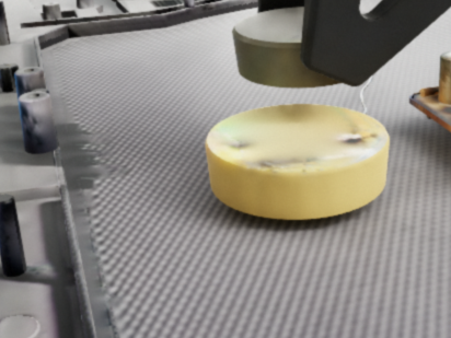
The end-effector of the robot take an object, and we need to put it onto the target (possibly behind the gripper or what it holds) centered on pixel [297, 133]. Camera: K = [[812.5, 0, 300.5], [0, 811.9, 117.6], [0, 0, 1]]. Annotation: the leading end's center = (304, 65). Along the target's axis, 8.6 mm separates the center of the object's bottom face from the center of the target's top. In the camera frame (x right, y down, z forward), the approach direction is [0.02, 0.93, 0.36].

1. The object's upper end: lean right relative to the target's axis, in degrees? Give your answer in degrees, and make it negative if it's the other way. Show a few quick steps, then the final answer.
Leading end at (304, 65)
10 mm back along its center line: (303, 24)
If it were straight, that would be at (303, 24)
The difference has a component of 0.9 px left
At about 4.37 px/mm, that's 0.9 / 4.37 = 0.2 mm
Its upper end leans asin(0.2 / 10) = 1° that way, so its leading end points right
=> -1

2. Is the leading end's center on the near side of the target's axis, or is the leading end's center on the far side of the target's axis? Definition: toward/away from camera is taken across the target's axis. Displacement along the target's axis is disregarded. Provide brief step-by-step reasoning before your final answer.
Leading end at (304, 65), target at (297, 133)
Gap along the axis ≈ 8.6 mm
Pushed straight on, it lands at (305, 100)
Its miss has a component of 33.0 px to the far side
Scale that way ≈ 1.59 px/mm
Offset = 33.0 / 1.59 = 20.8 mm
=> Far side

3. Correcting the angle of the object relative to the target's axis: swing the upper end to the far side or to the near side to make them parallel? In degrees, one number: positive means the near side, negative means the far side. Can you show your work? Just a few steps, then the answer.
If it were straight, the object would be seen about 73° from end-on
It's seen about 72° from end-on
Its upper end leans 73 - 72 = 1° to the near side, so its leading end points to the far side
=> -1

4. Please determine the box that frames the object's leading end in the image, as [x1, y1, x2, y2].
[238, 46, 372, 88]

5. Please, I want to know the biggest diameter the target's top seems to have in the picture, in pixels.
184 px

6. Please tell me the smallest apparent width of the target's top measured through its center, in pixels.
70 px

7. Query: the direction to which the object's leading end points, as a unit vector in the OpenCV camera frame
[0.04, 0.93, 0.37]

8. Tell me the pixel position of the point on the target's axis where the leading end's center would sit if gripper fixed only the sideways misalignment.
(296, 95)
